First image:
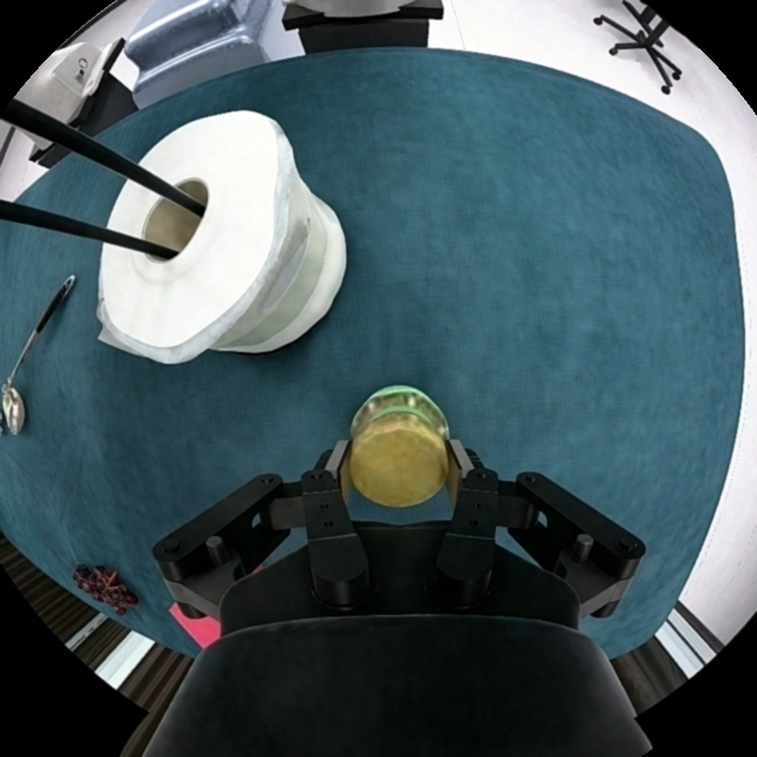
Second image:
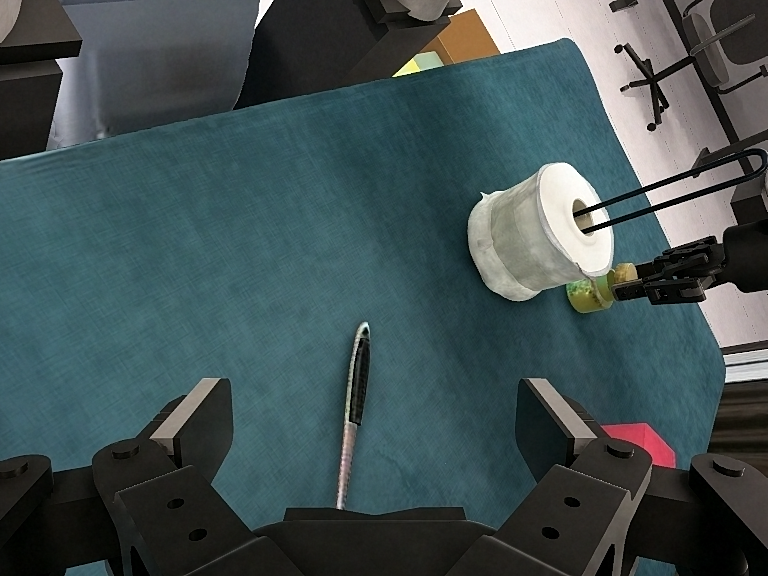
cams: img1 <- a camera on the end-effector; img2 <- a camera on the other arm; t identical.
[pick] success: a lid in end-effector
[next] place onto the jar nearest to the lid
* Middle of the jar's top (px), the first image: (399, 449)
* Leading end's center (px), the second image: (620, 282)
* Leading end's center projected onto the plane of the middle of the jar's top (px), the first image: (398, 449)
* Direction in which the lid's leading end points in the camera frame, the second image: [-0.73, 0.03, 0.68]

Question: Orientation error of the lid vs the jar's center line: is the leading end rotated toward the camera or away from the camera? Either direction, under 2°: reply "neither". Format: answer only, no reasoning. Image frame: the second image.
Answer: Toward
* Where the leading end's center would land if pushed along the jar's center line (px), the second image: (614, 283)

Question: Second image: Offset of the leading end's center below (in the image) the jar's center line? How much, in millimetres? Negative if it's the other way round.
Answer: 0.1
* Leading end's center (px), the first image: (398, 454)
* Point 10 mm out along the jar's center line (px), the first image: (399, 455)
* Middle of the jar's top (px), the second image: (614, 283)
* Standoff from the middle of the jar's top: 7.7 mm
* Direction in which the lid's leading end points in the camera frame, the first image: [0.05, -0.36, 0.93]

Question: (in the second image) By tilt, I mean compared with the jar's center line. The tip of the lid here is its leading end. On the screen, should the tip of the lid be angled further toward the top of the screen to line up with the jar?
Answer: No

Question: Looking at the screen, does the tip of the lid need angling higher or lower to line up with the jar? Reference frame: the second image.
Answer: Lower
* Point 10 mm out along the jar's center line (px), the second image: (621, 281)
